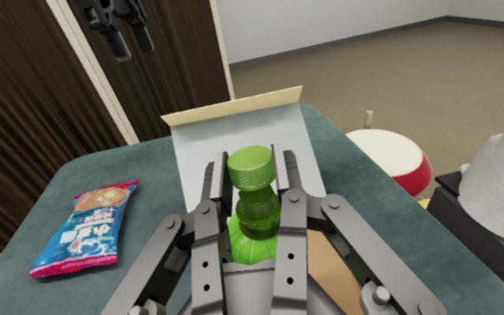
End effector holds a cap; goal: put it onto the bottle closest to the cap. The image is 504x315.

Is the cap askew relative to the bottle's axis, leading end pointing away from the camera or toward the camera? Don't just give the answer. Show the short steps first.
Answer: If it were straight, the cap would be seen about 48° from end-on
It's seen about 55° from end-on
Its top leans 55 - 48 = 7° away from the camera, so its leading end points toward the camera
Answer: toward
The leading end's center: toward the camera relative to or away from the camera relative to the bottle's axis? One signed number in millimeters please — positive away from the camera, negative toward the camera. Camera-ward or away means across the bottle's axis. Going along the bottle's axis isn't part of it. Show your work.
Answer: Leading end at (253, 176), bottle at (255, 192)
Gap along the axis ≈ 10.9 mm
Pushed straight on, it lands at (256, 187)
Its miss has a component of 4.6 px away from the camera
Scale that way ≈ 1.04 px/mm
Offset = 4.6 / 1.04 = 4.4 mm
Answer: 4.4
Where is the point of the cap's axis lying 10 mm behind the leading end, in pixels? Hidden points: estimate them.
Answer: (250, 164)
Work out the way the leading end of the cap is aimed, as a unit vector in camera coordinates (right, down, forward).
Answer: [0.20, 0.84, 0.51]
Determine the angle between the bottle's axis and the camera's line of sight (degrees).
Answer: 44
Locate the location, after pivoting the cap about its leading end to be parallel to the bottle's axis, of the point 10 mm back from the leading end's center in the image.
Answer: (251, 165)
